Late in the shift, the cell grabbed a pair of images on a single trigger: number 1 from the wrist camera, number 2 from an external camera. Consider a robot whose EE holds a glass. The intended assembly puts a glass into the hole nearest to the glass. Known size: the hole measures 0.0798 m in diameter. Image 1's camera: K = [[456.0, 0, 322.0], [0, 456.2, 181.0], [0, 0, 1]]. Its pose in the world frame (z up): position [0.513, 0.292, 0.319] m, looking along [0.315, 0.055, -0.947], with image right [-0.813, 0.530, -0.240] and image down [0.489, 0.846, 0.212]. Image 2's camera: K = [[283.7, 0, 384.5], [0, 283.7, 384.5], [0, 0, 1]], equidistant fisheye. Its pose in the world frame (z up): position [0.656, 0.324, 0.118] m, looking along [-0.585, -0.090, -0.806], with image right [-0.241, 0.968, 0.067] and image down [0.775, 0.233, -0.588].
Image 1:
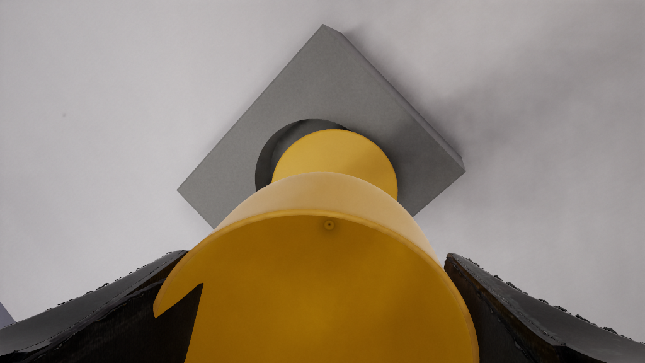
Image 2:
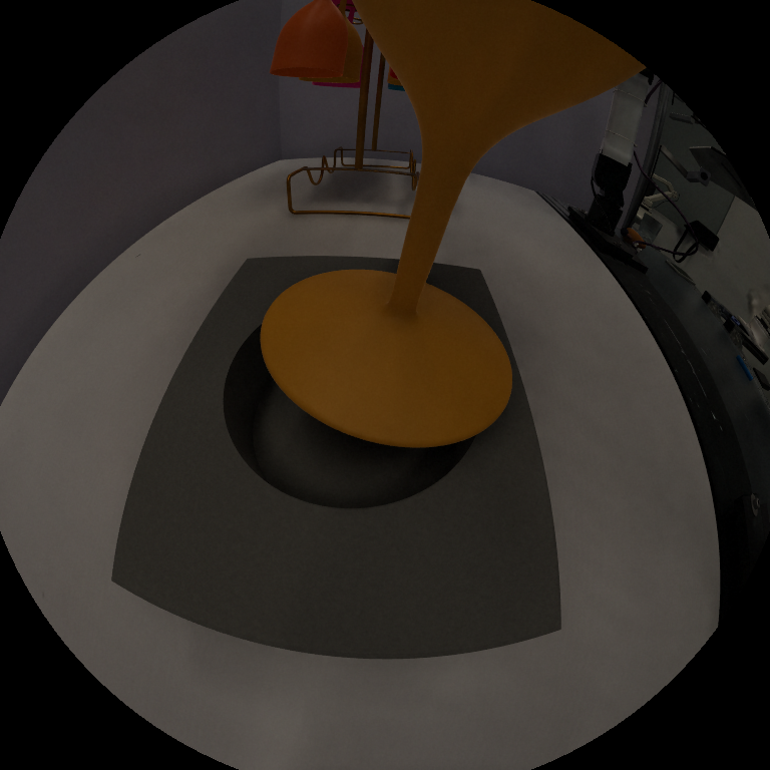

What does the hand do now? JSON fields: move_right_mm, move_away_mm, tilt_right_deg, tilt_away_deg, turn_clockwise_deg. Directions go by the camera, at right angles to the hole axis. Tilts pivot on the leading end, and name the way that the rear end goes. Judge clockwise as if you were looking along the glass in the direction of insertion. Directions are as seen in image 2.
{"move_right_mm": -11.7, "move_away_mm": -7.8, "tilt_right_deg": -8, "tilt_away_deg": -6, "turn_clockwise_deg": 0}

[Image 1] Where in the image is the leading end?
(333, 191)

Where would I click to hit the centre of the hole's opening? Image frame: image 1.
(315, 183)

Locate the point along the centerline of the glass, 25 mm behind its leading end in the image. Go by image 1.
(332, 204)

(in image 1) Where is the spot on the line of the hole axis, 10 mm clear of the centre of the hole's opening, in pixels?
(310, 187)

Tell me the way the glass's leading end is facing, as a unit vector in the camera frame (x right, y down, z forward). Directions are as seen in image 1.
[0.06, -0.24, 0.97]

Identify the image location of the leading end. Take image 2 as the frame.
(394, 333)

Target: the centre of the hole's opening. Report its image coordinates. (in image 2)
(352, 370)

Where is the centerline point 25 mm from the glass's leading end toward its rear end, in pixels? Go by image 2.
(418, 254)

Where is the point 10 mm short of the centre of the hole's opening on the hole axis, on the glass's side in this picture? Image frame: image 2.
(351, 347)

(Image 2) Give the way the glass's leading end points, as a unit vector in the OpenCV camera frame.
[-0.21, 0.66, 0.72]

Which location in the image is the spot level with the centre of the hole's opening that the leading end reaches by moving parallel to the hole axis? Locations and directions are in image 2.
(391, 353)

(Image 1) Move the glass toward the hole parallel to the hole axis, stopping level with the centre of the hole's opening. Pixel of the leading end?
(337, 188)
